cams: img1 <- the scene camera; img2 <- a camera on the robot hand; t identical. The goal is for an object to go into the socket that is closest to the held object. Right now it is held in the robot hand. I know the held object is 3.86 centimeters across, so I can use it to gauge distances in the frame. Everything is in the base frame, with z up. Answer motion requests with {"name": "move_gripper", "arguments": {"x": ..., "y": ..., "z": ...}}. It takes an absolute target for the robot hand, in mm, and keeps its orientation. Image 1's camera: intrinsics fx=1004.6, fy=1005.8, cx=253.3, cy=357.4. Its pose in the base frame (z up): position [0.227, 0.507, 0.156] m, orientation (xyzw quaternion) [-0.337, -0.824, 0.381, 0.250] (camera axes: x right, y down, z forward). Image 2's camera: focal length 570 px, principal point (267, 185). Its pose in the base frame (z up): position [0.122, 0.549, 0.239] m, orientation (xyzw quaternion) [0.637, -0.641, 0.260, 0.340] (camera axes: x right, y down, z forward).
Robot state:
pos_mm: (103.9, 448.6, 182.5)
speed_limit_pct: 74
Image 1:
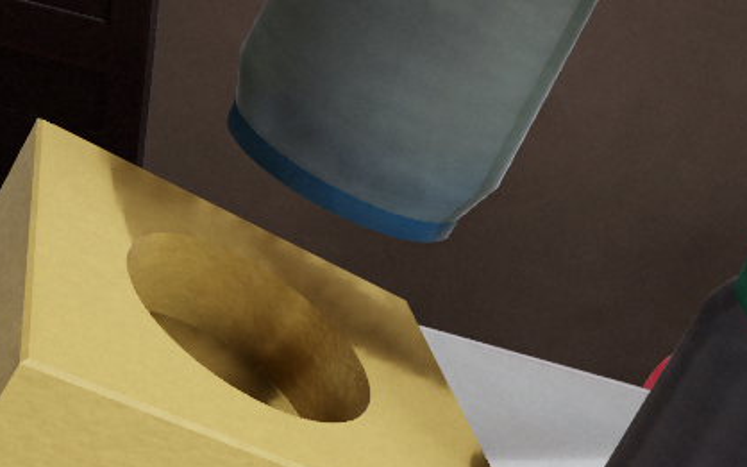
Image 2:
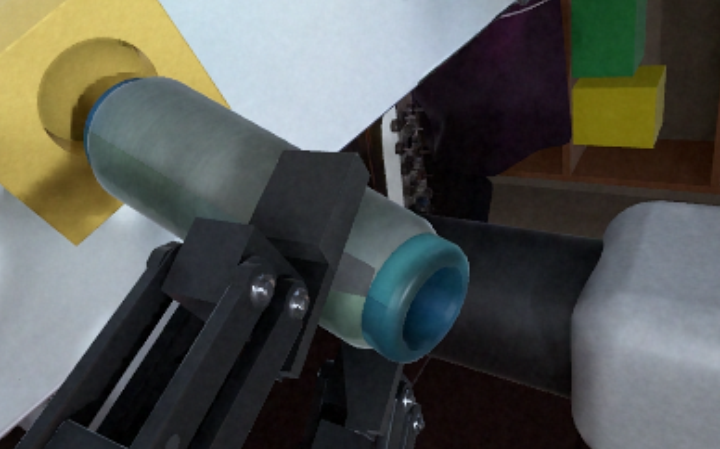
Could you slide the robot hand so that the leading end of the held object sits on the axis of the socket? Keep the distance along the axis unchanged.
{"name": "move_gripper", "arguments": {"x": 105.9, "y": 451.7, "z": 182.4}}
